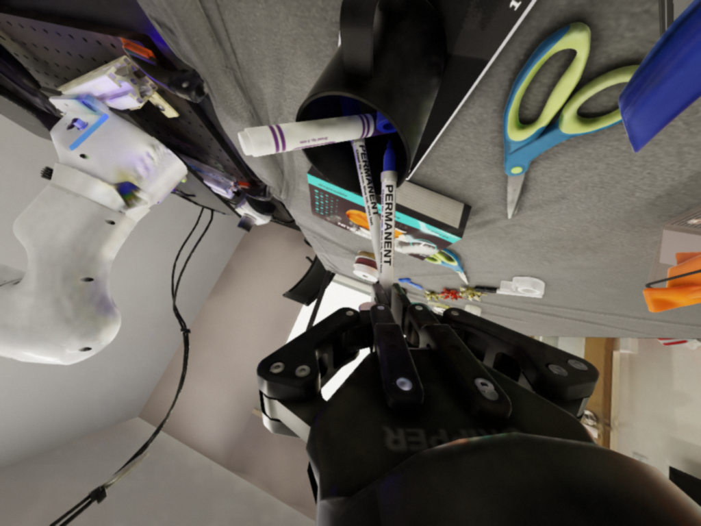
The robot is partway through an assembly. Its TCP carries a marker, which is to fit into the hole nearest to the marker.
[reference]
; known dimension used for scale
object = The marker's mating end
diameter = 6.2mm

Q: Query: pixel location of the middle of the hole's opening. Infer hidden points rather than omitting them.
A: x=389, y=126
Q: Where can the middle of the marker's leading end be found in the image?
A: x=389, y=140
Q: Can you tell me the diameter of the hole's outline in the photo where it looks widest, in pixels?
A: 14 px
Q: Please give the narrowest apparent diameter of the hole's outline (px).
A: 7 px
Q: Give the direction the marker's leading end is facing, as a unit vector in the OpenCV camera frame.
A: [0.01, -1.00, -0.10]
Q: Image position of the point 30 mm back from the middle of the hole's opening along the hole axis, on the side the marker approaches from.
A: x=388, y=171
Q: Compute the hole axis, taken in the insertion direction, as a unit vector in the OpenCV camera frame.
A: [0.01, -0.99, -0.12]
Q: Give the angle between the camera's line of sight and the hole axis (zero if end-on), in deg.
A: 64°
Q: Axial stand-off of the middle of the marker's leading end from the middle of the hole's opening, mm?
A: 7.8 mm
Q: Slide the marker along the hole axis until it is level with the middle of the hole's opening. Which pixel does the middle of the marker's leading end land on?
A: x=390, y=128
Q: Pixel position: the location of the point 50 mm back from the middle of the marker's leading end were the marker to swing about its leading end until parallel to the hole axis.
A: x=387, y=210
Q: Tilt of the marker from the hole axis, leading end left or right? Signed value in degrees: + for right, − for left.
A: 0
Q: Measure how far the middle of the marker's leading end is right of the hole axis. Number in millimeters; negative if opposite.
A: 0.3
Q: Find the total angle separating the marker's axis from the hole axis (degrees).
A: 1°
